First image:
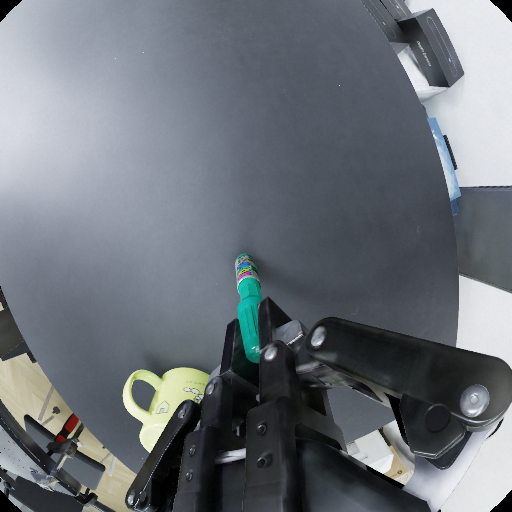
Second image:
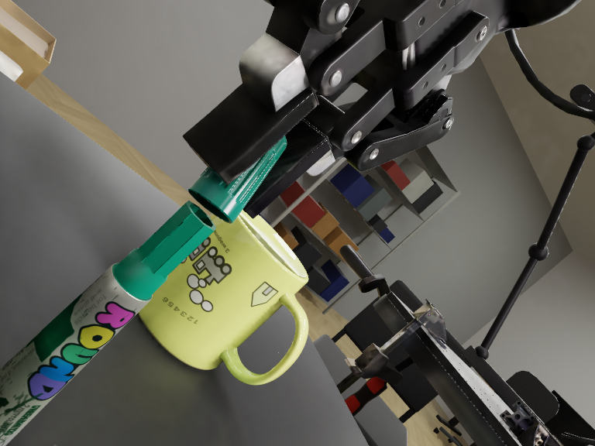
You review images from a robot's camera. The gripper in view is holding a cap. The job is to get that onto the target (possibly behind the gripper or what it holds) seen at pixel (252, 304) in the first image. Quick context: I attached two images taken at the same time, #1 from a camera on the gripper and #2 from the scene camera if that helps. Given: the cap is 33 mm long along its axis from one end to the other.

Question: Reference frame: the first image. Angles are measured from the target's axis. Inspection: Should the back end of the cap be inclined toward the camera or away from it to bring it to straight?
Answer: The back end should be inclined 22° toward the camera.
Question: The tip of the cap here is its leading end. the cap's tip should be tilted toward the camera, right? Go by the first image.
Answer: no
